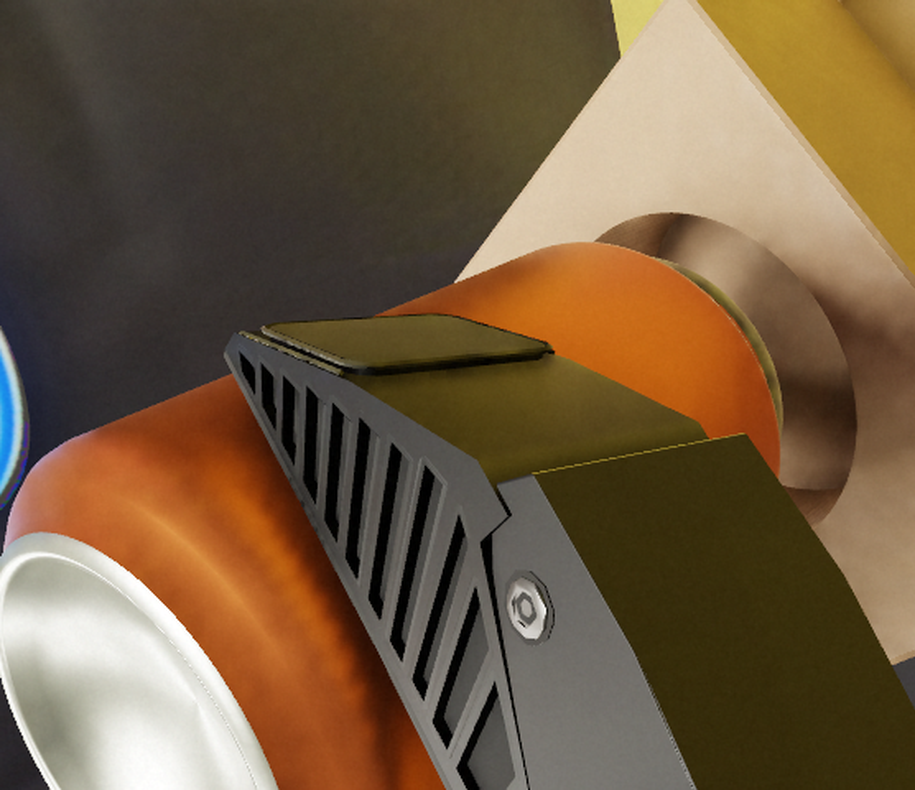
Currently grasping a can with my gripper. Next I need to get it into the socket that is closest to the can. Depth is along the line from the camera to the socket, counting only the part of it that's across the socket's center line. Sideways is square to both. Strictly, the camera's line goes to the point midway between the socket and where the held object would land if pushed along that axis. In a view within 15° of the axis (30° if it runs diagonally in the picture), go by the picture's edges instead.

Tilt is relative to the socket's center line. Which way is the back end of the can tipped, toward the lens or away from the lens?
Toward the lens
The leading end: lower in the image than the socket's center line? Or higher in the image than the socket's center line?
Higher
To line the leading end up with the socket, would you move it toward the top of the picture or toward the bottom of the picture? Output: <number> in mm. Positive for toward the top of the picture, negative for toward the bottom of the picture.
-3.2
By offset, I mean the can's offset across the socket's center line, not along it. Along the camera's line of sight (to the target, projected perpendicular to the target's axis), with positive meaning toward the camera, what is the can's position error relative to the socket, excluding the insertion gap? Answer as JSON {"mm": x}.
{"mm": -0.7}
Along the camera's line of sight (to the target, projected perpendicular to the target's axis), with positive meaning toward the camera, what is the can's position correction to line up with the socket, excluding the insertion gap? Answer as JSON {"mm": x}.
{"mm": 0.7}
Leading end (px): (648, 394)
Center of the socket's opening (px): (688, 390)
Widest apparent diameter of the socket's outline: 364 px
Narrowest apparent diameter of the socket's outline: 274 px
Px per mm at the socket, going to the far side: 3.9
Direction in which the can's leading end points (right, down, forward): [0.57, -0.33, 0.75]
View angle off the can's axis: 36°
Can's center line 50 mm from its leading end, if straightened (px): (456, 500)
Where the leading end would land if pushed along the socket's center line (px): (678, 377)
